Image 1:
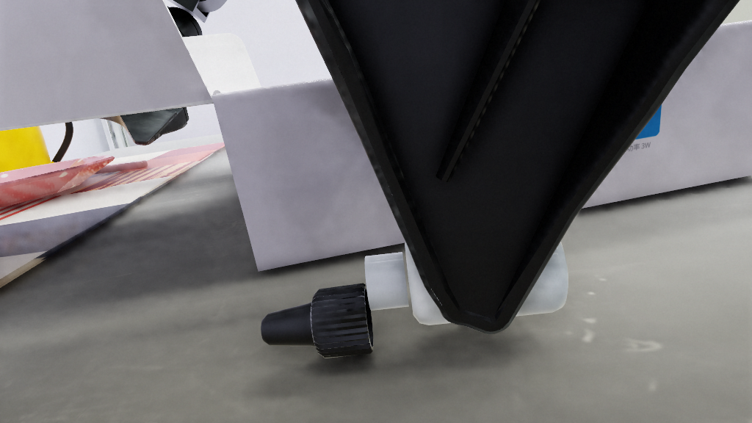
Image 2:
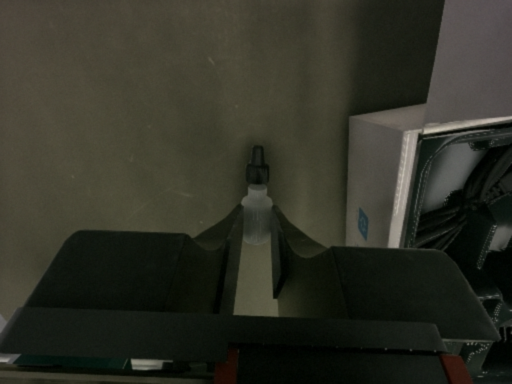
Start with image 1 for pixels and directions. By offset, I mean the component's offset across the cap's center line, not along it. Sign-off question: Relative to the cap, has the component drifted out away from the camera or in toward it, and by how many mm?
In toward the camera, 3.2 mm
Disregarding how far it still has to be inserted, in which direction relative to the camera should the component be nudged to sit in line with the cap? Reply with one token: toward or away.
away
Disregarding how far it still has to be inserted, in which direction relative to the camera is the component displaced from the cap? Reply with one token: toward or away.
toward
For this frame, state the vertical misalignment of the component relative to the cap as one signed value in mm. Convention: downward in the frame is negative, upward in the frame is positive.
+7.3 mm
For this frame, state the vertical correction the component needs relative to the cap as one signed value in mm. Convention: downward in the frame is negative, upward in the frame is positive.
-7.3 mm
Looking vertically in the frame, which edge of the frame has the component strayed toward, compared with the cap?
The top edge
